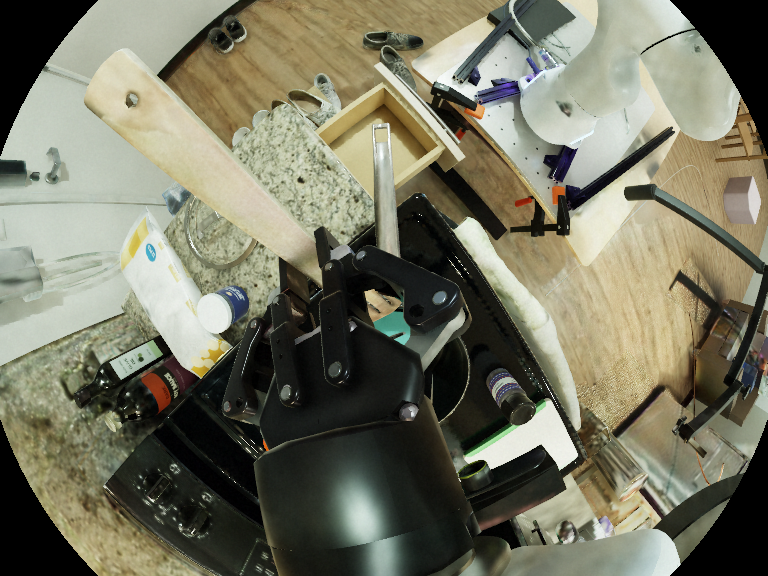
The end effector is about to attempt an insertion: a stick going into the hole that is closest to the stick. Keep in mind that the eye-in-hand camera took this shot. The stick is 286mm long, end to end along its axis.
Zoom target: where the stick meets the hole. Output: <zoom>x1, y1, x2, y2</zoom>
<zoom>240, 190, 450, 400</zoom>
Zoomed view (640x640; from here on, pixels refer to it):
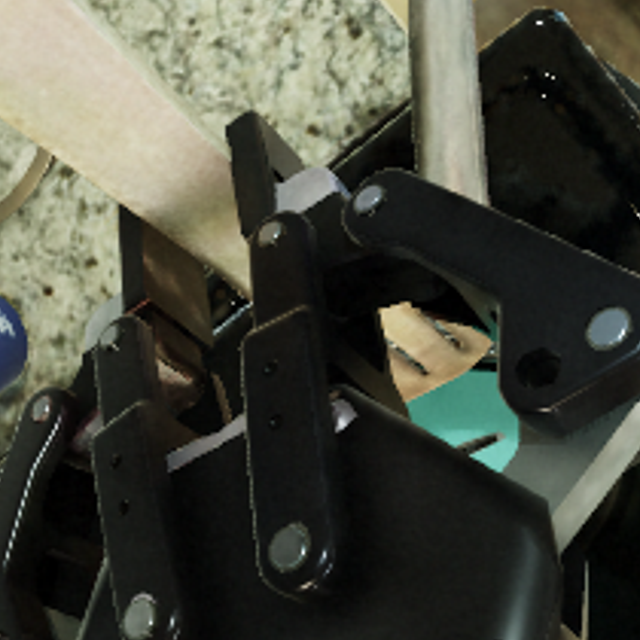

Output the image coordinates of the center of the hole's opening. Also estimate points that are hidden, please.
(439, 461)

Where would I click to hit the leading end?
(438, 383)

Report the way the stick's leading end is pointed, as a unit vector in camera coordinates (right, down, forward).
[0.37, 0.38, 0.85]

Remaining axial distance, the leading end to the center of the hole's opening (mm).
Hard to tell from nearly end-on: probably 71 to 108 mm. A side view would settle it.

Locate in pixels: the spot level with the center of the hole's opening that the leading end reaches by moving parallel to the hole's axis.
(469, 407)

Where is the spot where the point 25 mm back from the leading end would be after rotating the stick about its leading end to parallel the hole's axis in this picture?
(425, 373)

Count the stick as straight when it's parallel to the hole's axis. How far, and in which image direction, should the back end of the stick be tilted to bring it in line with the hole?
12.9° to the right

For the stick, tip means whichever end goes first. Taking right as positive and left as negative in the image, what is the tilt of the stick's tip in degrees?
12.9°

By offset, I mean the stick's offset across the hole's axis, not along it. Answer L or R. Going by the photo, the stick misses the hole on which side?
R

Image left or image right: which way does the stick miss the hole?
Image right

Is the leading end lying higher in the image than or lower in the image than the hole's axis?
higher

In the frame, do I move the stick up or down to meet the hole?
down

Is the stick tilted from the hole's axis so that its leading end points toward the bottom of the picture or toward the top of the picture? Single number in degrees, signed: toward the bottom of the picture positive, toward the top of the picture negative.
+10.1
